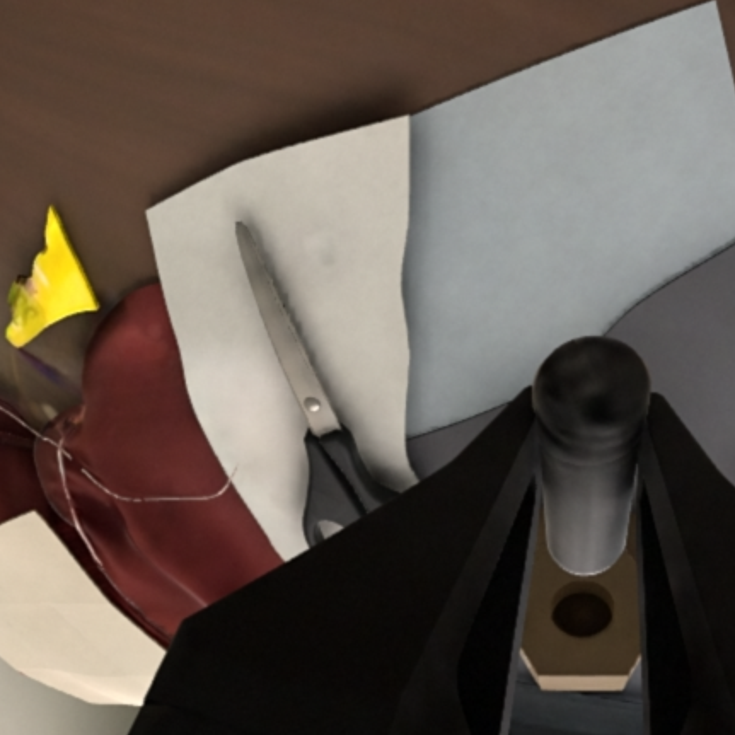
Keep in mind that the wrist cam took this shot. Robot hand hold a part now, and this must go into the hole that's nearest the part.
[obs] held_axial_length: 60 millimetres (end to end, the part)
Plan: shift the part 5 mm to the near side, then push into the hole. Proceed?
No. That move goes the wrong way. Tilt the part's tail end 4° to the near side, pivoting on its leading end. Move the part 5 mm to the far side. Then slide it straight in.
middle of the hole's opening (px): [582, 608]
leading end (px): [584, 547]
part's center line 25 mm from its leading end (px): [585, 491]
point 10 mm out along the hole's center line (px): [582, 598]
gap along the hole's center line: 64 mm
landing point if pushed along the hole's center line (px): [580, 622]
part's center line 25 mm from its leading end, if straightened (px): [587, 498]
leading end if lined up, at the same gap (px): [586, 527]
